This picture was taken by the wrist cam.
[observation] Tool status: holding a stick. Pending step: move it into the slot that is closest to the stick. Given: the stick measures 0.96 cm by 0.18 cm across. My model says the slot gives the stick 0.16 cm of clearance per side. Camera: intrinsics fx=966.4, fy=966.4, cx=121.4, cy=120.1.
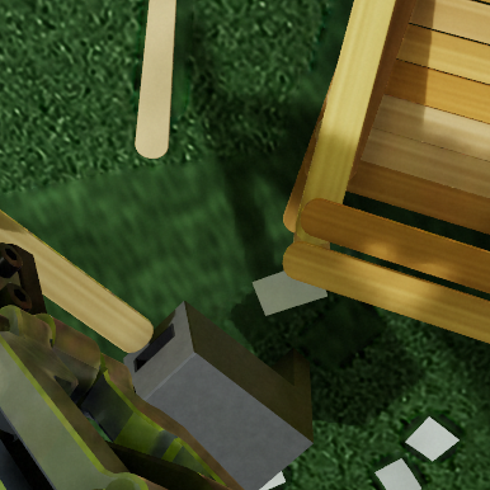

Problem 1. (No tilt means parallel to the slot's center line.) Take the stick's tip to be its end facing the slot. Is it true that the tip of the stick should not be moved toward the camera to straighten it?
No
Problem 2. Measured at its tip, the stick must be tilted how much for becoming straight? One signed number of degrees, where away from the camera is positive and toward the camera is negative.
-16°
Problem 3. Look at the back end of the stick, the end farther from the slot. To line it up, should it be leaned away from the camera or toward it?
Away
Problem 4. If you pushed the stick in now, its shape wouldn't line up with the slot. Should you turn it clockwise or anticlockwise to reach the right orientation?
Turn it clockwise.
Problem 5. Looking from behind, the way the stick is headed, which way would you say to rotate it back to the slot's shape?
Clockwise.
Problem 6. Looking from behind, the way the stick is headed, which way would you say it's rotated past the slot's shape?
Counterclockwise.
